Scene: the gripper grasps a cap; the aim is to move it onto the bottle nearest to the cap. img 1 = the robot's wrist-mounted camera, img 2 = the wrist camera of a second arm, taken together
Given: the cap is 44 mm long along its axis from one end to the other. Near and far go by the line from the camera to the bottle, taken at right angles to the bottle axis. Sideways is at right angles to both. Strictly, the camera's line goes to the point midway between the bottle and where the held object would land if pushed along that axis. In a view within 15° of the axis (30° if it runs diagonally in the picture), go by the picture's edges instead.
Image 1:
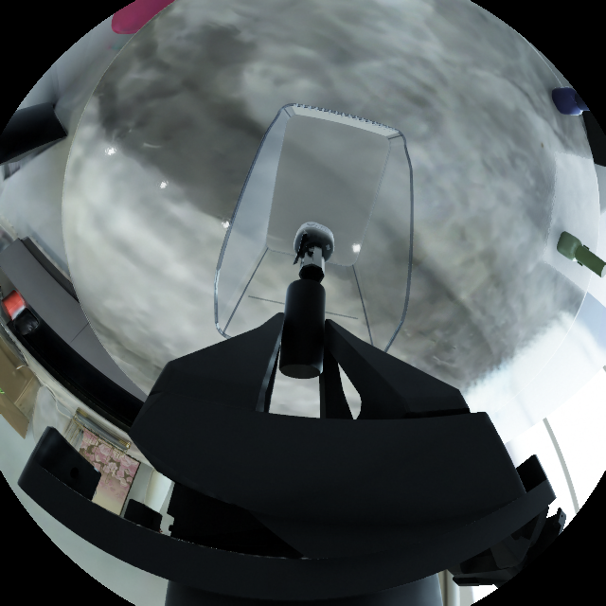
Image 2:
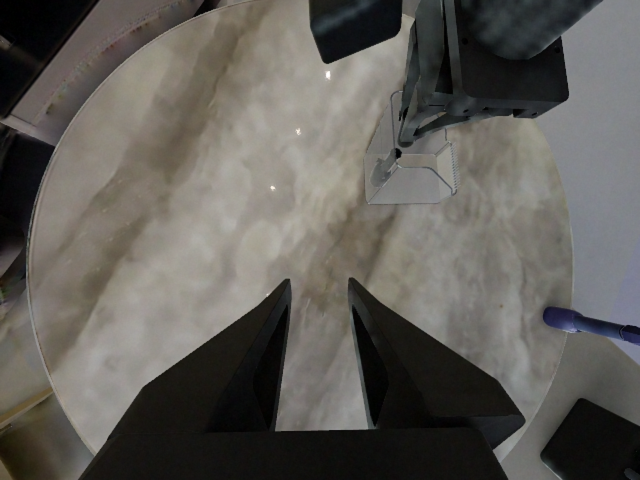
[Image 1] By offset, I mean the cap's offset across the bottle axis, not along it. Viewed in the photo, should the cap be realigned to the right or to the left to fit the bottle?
Right

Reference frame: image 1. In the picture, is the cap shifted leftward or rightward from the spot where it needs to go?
It's shifted leftward.

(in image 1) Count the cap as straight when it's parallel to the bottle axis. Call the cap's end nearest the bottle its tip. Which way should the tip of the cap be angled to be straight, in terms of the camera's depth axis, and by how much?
Away from the camera, 18.3°

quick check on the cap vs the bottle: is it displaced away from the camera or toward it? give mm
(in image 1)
toward the camera, 2.4 mm

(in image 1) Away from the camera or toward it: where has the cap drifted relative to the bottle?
Toward it

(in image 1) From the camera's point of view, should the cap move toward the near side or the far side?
Toward the far side.
